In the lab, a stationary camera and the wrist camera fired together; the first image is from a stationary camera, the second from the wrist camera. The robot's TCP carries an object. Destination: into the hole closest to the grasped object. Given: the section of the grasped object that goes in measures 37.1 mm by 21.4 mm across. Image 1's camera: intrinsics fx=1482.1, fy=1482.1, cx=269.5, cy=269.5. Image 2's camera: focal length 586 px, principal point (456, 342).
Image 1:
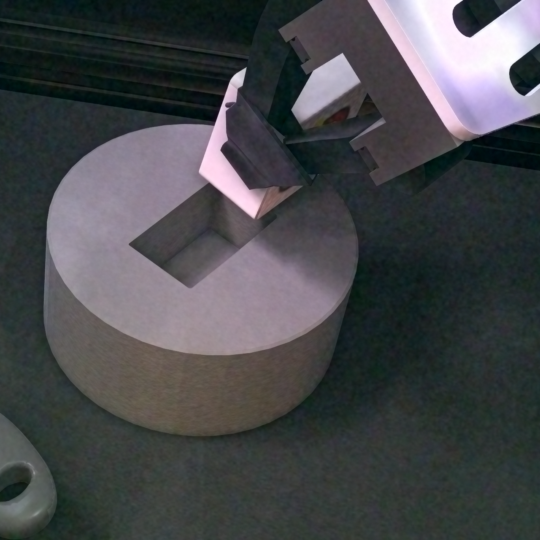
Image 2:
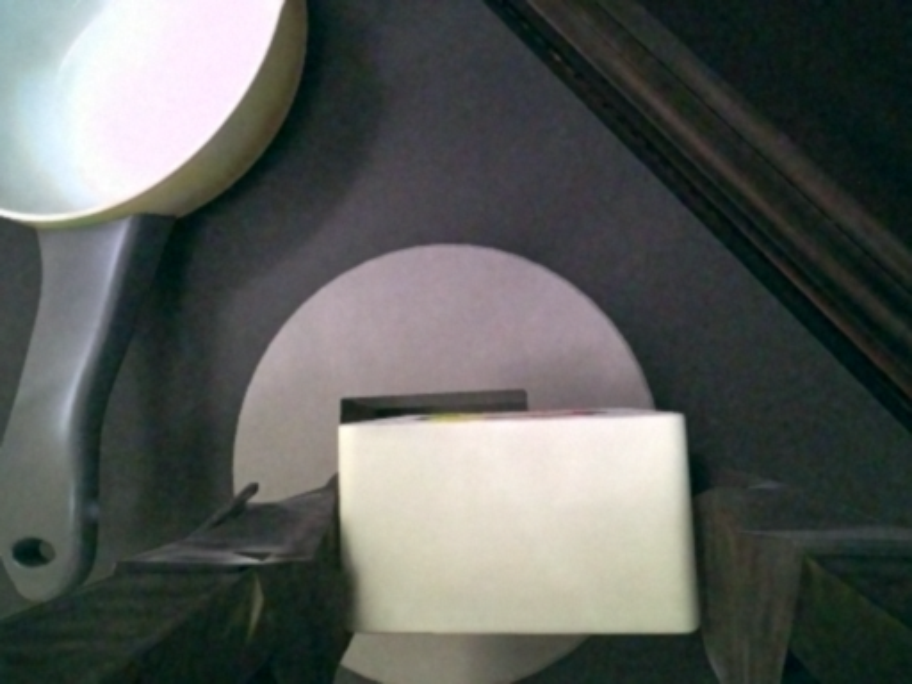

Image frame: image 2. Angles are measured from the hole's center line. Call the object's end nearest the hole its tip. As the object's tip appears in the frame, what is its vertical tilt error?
Tip tilted up

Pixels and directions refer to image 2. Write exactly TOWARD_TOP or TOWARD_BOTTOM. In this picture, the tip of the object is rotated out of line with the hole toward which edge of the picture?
TOWARD_TOP

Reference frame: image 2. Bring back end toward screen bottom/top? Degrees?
Toward screen top, 7°

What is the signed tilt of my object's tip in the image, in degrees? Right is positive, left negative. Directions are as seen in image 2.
-5°

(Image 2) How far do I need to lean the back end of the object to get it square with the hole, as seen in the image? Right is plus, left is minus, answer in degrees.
-5°

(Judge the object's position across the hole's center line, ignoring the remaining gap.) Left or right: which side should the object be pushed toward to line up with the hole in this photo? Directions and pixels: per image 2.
left

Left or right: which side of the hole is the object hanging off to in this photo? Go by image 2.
right

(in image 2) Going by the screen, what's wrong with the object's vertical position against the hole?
It's low

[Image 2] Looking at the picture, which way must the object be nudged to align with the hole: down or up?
Up
